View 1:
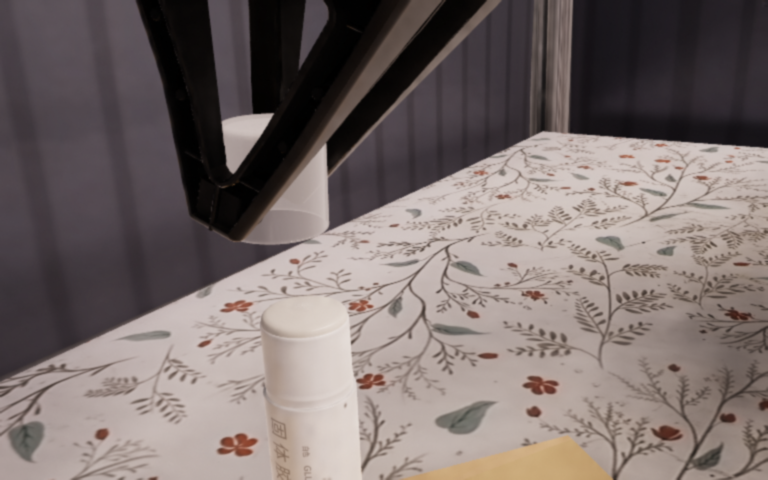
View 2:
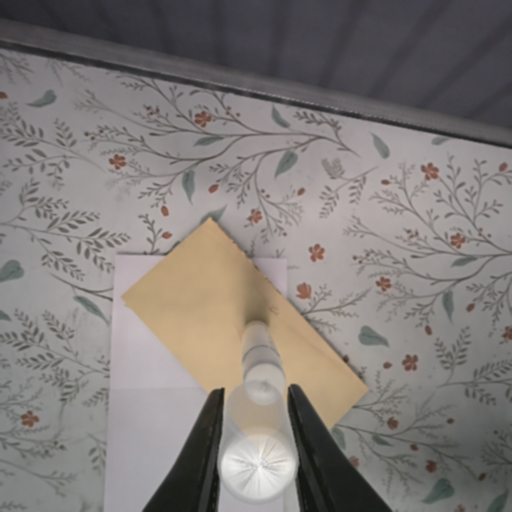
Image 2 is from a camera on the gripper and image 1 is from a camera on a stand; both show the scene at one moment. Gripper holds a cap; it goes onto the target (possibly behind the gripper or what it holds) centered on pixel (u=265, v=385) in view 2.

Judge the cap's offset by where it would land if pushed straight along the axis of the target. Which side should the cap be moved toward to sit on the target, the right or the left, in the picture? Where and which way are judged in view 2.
right

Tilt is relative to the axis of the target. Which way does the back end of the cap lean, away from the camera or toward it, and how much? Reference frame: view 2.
Away from the camera, 3 degrees.

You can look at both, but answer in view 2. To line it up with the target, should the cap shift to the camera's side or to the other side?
the other side

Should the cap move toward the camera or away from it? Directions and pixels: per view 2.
away

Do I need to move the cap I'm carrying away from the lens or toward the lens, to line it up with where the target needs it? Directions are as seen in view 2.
I need to move it away from the lens.
